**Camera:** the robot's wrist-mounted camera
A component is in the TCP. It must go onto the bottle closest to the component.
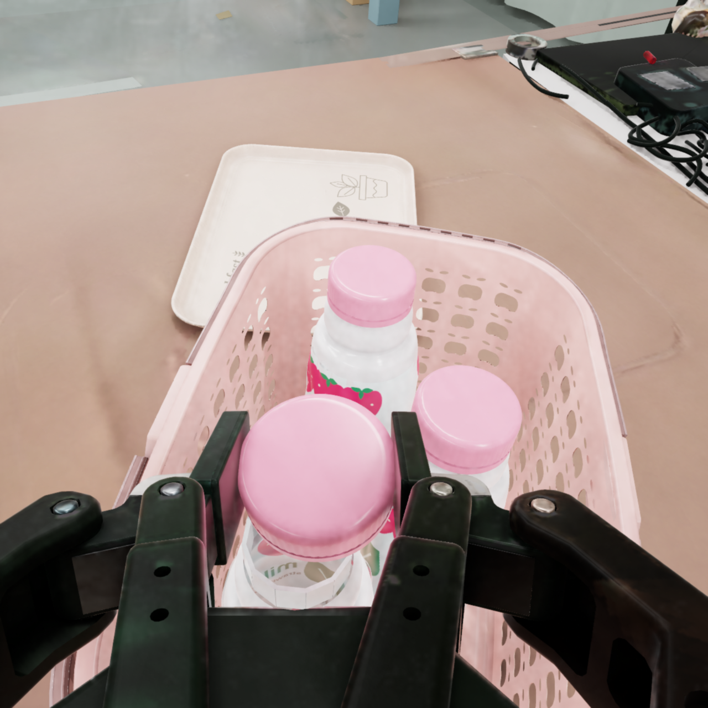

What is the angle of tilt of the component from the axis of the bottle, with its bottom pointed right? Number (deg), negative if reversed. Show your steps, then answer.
Bottom at (320, 484)
10 mm back along its center line: (318, 470)
If it were straight, that would be at (320, 464)
The difference has a component of 2.7 px left
At about 3.95 px/mm, that's 2.7 / 3.95 = 0.7 mm
Its top leans asin(0.7 / 10) = 4° that way, so its bottom points right
Answer: 4

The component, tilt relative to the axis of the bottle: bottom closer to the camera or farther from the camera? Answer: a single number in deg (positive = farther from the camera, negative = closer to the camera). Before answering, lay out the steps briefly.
If it were straight, the component would be seen about 30° from end-on
It's seen about 21° from end-on
Its top leans 30 - 21 = 9° closer to the camera, so its bottom points farther from the camera
Answer: 9
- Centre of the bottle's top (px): (298, 536)
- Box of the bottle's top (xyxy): [242, 487, 353, 592]
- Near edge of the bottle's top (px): (297, 593)
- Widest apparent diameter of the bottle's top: 114 px
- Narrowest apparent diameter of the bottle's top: 104 px
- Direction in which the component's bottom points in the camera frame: [0.00, 0.54, 0.84]
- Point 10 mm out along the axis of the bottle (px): (298, 521)
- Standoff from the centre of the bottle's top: 31.9 mm
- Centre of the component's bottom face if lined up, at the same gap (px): (297, 482)
